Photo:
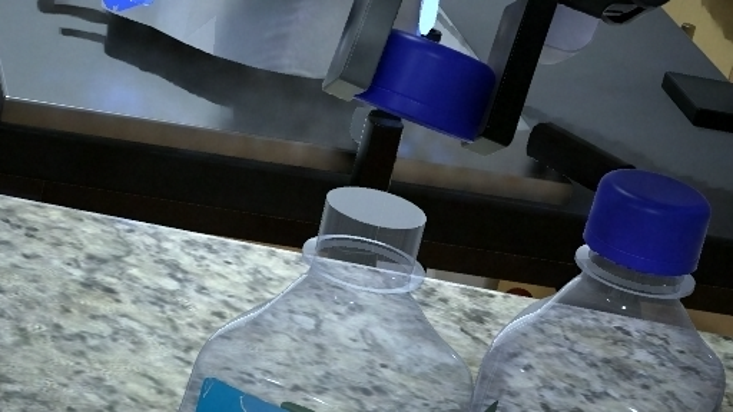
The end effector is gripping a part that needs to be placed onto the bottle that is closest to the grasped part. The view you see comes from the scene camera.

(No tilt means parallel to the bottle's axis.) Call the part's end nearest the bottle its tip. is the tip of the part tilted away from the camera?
no
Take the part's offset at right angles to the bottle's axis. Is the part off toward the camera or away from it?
toward
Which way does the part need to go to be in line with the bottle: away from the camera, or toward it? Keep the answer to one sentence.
It needs to go away from the camera.
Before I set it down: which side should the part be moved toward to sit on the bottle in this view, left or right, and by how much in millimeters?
Left, 3.0 millimeters
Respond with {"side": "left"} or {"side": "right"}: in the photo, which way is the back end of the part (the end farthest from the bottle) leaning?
{"side": "right"}
